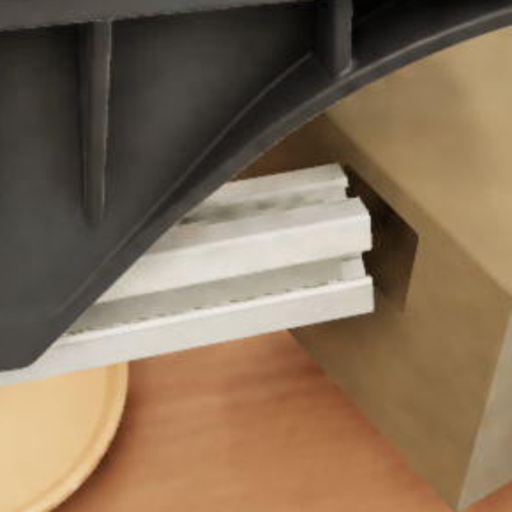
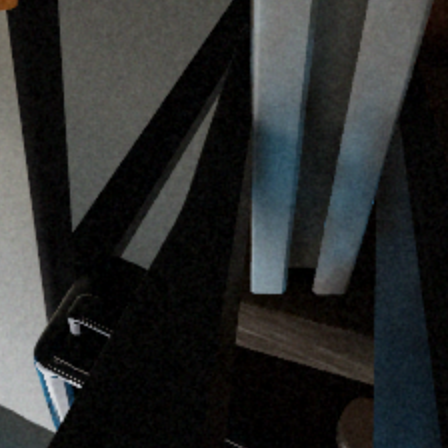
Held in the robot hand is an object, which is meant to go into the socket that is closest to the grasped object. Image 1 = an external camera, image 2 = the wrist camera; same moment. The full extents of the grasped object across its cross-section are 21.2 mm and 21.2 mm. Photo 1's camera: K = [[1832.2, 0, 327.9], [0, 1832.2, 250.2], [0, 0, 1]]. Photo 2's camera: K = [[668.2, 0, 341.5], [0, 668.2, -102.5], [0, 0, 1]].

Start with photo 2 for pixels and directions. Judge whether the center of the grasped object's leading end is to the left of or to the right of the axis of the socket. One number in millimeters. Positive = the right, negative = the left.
-2.0

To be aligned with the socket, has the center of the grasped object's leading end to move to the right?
Yes

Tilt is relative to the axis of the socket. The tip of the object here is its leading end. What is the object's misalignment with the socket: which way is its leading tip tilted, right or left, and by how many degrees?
Left, 21 degrees

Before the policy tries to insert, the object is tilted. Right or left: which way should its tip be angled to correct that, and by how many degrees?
Right, 21 degrees

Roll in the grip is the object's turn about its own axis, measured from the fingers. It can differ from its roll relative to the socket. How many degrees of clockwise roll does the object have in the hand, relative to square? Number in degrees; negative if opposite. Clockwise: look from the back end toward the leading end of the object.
0

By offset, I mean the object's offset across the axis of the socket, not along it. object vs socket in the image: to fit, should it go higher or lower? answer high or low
high

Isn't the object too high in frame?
No

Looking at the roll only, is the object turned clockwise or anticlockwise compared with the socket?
Anticlockwise

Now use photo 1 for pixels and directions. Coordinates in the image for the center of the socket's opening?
x=374, y=238

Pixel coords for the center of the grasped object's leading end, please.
x=354, y=236

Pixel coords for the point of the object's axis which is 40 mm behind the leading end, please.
x=142, y=277

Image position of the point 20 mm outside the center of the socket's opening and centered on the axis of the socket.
x=289, y=280

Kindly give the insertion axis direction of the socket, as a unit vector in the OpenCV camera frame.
[0.79, -0.39, 0.48]

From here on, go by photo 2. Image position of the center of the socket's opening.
x=317, y=232

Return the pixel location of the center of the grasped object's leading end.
x=300, y=242

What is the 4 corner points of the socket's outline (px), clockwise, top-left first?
x=290, y=180, x=373, y=194, x=347, y=294, x=258, y=273

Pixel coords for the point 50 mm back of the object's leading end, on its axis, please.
x=315, y=133

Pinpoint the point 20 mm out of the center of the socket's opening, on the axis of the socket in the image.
x=290, y=194

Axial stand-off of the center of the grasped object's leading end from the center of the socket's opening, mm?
6.0 mm

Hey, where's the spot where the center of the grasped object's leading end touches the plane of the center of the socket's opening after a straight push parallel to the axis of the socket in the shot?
x=308, y=252

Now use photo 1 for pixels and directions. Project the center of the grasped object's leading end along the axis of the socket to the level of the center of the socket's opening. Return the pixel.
x=379, y=224

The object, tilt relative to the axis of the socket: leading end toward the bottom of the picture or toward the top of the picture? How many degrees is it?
Down, 15°

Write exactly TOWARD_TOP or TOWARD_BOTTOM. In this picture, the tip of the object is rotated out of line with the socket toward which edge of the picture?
TOWARD_BOTTOM
